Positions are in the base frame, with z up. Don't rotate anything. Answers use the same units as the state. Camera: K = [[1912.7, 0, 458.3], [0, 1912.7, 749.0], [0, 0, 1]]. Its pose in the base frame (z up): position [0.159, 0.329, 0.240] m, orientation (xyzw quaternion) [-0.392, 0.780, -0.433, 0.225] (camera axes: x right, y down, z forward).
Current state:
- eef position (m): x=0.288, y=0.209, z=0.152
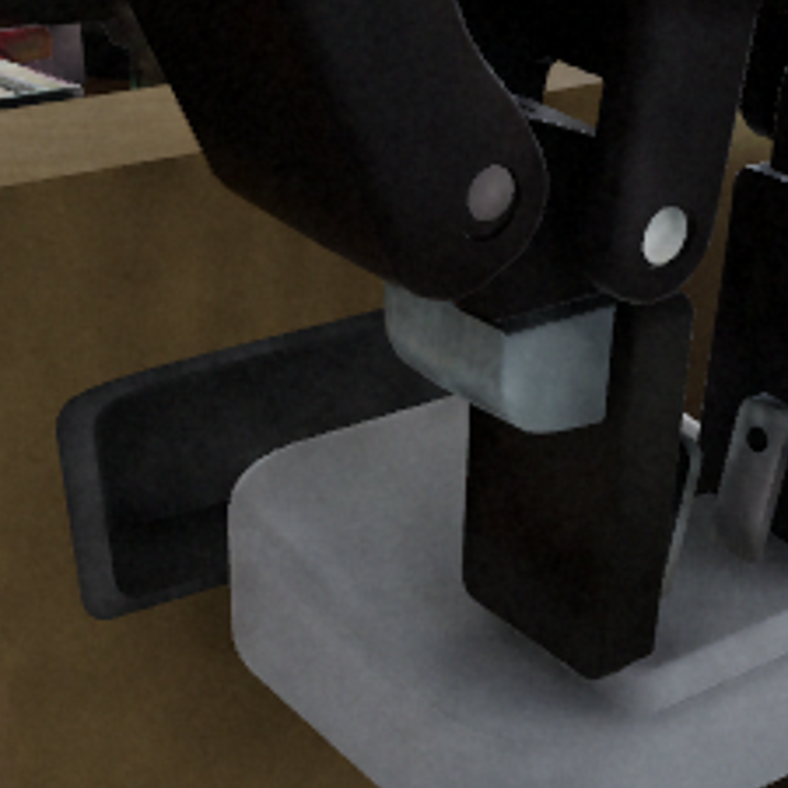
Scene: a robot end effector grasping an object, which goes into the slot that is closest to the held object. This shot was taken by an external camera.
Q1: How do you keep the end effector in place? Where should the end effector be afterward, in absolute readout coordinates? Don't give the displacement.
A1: x=0.288, y=0.209, z=0.152

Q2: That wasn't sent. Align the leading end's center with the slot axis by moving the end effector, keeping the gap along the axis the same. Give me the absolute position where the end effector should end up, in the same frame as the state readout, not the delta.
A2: x=0.288, y=0.210, z=0.154
